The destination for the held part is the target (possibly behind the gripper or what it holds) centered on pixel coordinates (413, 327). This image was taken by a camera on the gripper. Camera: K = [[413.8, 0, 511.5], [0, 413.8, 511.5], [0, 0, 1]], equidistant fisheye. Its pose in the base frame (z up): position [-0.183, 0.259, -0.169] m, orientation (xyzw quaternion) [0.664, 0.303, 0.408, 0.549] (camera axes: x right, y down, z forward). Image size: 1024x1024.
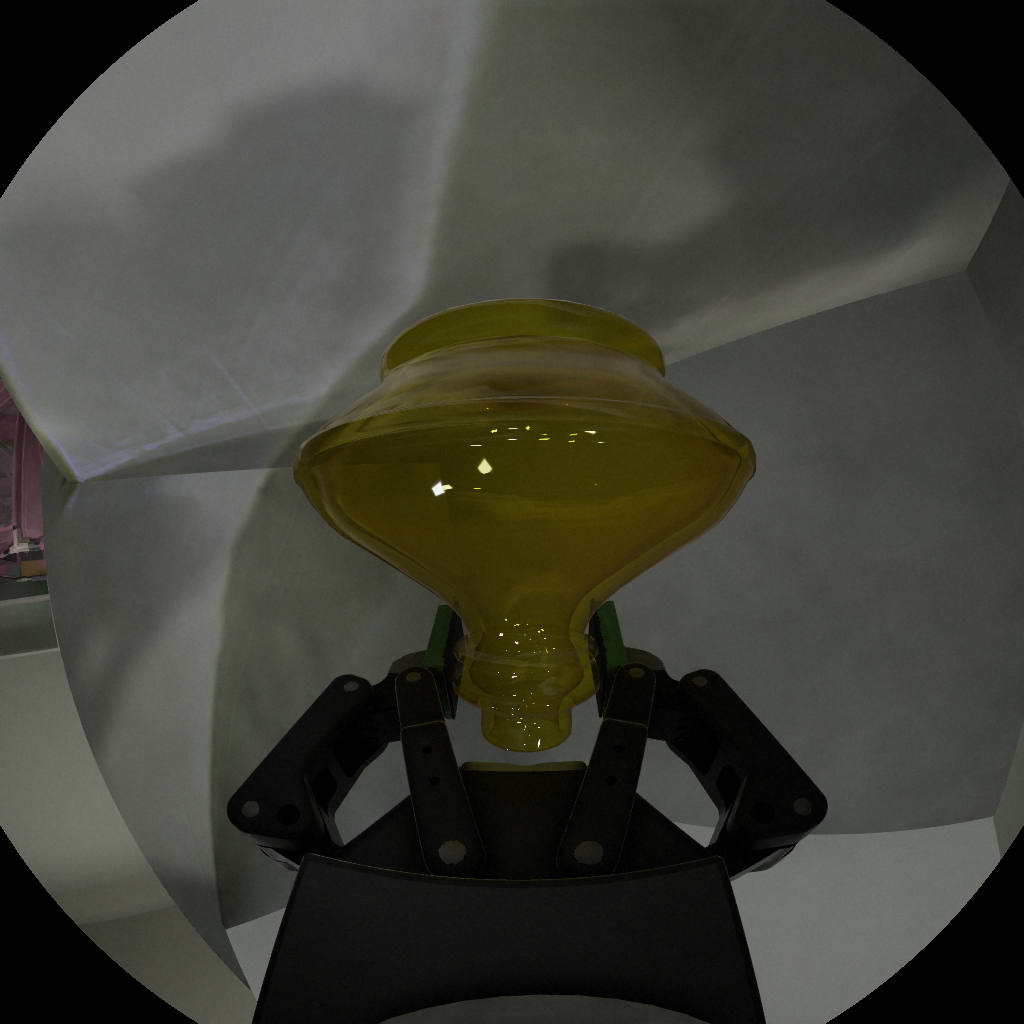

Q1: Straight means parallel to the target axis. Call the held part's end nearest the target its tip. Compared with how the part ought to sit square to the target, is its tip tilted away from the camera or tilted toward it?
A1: Toward it
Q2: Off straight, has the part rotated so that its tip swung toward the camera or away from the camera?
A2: Toward the camera
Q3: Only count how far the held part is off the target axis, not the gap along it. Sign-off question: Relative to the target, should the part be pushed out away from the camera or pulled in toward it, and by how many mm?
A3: In toward the camera, 13.8 mm
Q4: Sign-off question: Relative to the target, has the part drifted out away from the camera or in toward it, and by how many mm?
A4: Out away from the camera, 13.8 mm
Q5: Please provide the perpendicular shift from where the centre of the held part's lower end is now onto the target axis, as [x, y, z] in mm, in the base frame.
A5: [-28.8, -22.4, 0.0]
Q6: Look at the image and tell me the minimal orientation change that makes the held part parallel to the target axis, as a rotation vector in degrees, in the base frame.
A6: [-10, 4, 0]
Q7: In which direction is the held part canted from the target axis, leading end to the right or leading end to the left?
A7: Right
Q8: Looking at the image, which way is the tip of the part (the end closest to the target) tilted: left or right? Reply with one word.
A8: right
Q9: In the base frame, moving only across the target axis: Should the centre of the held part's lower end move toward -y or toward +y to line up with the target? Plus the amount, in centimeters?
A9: -y, 2.24 cm
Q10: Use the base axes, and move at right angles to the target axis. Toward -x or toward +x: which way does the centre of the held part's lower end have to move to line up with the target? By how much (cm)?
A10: -x, 2.88 cm
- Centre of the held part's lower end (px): (522, 366)
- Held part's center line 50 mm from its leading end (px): (525, 508)
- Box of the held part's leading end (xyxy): [382, 294, 660, 406]
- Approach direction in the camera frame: [-0.21, -0.98, 0.06]
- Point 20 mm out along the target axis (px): (422, 379)
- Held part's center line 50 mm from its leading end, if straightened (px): (554, 504)
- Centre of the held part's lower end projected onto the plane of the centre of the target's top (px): (512, 326)
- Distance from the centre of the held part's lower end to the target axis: 3.65 cm
